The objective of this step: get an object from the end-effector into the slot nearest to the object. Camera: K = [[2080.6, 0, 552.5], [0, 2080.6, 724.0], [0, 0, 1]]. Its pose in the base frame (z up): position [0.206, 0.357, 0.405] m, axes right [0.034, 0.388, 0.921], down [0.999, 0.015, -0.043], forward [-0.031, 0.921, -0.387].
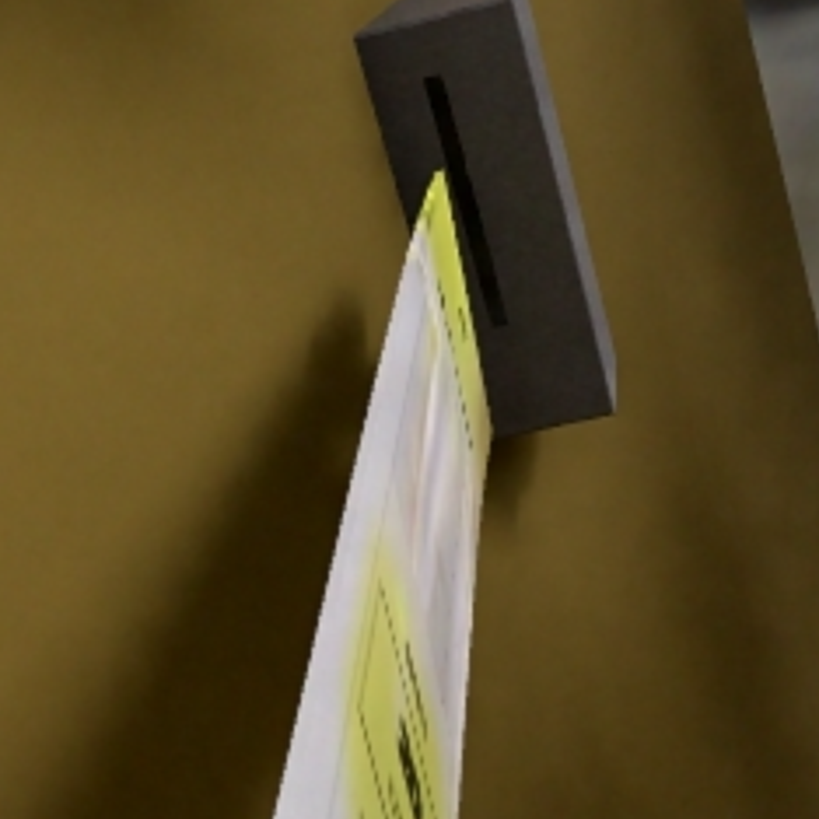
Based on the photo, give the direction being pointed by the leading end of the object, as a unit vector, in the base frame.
[-0.46, 0.82, -0.34]
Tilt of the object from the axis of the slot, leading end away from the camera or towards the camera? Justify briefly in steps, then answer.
If it were straight, the object would be seen about 21° from end-on
It's seen about 14° from end-on
Its back end leans 21 - 14 = 7° towards the camera, so its leading end points away from the camera
So: Away
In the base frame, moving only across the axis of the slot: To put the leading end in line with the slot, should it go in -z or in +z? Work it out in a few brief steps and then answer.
Move right ≈ -2.0 mm, along [0.20, 0.46, 0.87]
Move away from the camera ≈ -7.1 mm, along [0.81, 0.42, -0.41]
z: -2.0 × 0.87 + -7.1 × -0.41 = 1.2 mm
So: +z
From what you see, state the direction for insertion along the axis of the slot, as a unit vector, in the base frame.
[-0.56, 0.78, -0.28]
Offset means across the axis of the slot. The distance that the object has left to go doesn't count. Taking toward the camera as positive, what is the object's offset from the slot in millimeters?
-7.1 mm
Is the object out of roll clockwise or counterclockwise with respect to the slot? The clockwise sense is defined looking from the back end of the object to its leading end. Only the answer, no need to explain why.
Clockwise
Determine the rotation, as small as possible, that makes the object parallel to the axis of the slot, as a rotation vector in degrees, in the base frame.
[2, 3, 6]
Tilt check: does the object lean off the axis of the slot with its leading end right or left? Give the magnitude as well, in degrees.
1° left
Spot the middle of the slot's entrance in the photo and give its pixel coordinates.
[467, 205]
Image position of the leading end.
[464, 305]
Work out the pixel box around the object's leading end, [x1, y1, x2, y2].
[435, 172, 491, 431]
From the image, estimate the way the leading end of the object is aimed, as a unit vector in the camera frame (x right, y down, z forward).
[-0.01, -0.43, 0.90]
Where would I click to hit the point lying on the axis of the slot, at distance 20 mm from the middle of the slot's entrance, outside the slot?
[459, 251]
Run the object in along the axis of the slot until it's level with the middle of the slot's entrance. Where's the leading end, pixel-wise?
[473, 254]
